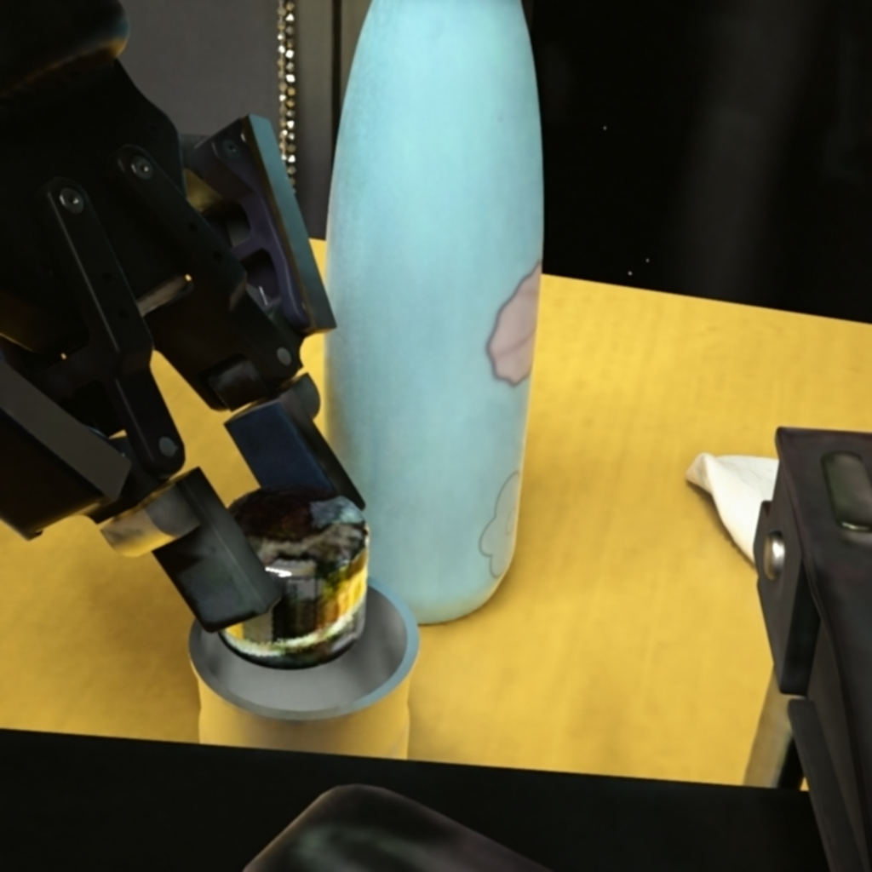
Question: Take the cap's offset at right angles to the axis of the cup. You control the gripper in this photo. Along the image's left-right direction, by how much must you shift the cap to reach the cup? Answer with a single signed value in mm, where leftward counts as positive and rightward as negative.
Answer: -3.6 mm

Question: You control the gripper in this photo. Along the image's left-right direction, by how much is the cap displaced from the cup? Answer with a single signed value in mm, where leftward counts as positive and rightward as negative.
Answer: +3.6 mm

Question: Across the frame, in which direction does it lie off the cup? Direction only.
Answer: left

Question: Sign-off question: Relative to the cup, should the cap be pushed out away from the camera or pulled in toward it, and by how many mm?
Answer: In toward the camera, 4.0 mm

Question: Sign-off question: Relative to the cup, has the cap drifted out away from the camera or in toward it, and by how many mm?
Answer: Out away from the camera, 4.0 mm
